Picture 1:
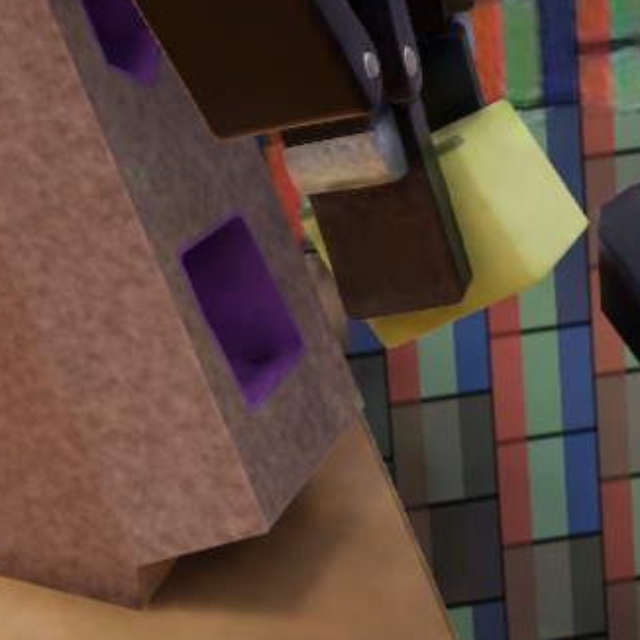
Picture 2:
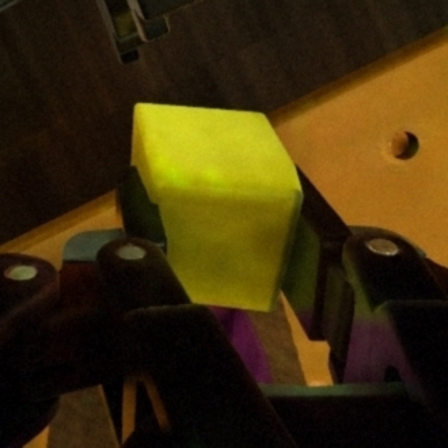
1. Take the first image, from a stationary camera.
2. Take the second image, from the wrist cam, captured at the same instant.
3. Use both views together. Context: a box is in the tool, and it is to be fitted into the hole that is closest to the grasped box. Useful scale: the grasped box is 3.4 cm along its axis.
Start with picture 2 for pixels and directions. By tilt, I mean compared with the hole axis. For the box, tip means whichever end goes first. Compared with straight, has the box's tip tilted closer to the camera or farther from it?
Farther from the camera.
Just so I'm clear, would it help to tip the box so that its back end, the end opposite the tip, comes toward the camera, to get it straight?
No
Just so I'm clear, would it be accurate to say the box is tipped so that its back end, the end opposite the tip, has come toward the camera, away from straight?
Yes
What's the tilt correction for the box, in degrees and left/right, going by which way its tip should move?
3° right
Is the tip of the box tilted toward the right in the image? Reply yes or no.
no
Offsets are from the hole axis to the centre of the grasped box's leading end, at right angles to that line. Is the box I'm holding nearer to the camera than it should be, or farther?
It's nearer than it should be.
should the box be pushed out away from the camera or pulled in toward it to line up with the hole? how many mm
pushed out away from the camera, 1.8 mm
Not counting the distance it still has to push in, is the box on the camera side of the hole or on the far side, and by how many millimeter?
On the camera side, 1.8 mm.
